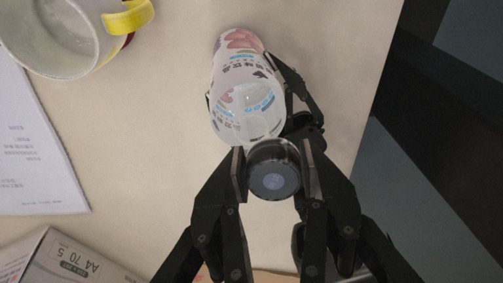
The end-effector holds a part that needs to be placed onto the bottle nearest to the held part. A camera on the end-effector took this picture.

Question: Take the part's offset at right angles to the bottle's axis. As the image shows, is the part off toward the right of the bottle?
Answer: Yes

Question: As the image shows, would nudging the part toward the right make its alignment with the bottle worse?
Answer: Yes

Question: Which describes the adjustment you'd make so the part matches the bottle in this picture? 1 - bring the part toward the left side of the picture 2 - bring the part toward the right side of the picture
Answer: 1

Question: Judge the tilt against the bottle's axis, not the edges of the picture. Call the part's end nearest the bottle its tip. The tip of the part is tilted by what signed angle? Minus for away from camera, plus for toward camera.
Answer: -7.7°

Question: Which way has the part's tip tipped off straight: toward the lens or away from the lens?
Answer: Away from the lens, by 7.7°.

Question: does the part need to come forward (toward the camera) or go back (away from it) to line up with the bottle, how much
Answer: back, 15 mm

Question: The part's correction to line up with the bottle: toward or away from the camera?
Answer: Away

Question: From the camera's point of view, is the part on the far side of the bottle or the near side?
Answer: The near side

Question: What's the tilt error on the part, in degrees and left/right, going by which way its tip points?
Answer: 7.2° right
